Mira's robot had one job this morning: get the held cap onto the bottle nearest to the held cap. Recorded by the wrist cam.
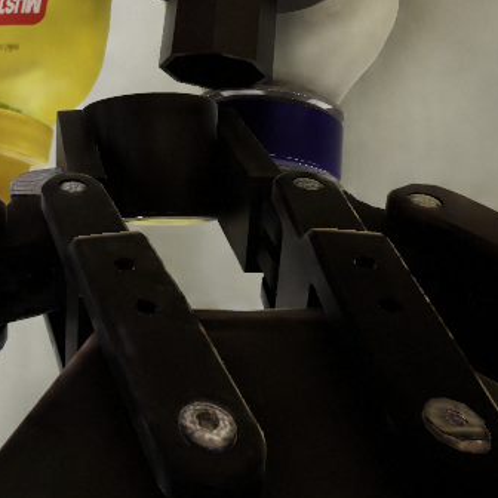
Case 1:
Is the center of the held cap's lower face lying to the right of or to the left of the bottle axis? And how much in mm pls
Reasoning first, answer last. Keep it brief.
Leading end at (148, 108), bottle at (214, 72)
Gap along the axis ≈ 11.0 mm
Pushed straight on, it lands at (153, 66)
Its miss has a component of 60.7 px to the left
Scale that way ≈ 4.22 px/mm
Offset = 60.7 / 4.22 = 14.4 mm
Answer: 14.4 mm left
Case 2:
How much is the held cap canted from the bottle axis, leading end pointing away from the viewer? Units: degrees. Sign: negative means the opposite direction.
-4
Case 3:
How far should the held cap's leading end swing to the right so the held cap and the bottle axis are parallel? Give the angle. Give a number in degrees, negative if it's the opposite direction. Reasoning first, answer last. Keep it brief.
Leading end at (148, 108)
20 mm back along its center line: (154, 193)
If it were straight, that would be at (137, 191)
The difference has a component of 17.7 px to the right
At about 4.44 px/mm, that's 17.7 / 4.44 = 4.0 mm
Its rear end leans asin(4.0 / 20) = 12° that way, so its leading end points to the left
Answer: 12
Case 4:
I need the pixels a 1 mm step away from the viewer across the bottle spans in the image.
1.5
